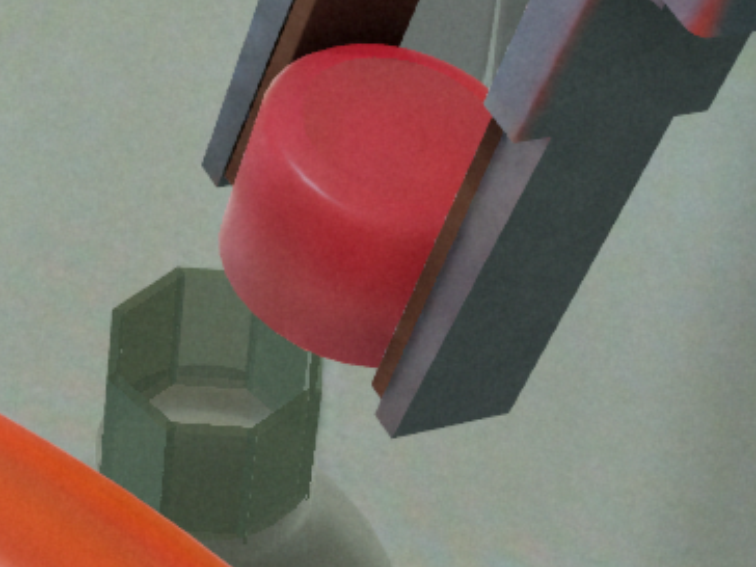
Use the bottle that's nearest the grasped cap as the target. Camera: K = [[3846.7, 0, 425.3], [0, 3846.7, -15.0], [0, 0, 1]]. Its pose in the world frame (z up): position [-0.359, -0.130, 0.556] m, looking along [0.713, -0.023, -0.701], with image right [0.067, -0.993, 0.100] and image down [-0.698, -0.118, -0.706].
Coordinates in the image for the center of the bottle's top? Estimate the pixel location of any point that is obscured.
[216, 350]
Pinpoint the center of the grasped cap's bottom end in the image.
[350, 277]
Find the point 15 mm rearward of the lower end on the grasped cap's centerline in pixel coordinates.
[385, 182]
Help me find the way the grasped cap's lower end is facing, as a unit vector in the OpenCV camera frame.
[-0.27, 0.75, 0.61]
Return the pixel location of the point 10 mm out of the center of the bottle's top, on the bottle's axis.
[221, 293]
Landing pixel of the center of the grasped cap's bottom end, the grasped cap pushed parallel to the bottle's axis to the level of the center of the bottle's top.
[343, 331]
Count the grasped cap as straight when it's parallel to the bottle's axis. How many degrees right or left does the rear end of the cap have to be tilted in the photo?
9.7° left.
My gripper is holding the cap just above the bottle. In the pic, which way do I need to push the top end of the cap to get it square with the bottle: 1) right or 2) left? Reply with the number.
2
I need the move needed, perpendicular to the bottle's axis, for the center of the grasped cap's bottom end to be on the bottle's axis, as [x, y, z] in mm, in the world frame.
[-5.0, 14.0, 0.0]
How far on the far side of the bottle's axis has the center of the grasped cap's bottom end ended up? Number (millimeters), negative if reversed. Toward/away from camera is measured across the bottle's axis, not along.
4.9
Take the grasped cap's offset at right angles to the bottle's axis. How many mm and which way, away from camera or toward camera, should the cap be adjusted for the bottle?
4.9 mm toward the camera.
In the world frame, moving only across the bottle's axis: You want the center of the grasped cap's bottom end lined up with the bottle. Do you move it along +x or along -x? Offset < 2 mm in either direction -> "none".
-x
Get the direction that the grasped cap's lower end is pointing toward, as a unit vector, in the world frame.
[-0.10, 0.17, -0.98]
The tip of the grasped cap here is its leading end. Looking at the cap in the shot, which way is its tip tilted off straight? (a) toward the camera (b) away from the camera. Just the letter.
a
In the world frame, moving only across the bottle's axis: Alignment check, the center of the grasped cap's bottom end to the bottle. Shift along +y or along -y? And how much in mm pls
14.0 mm +y
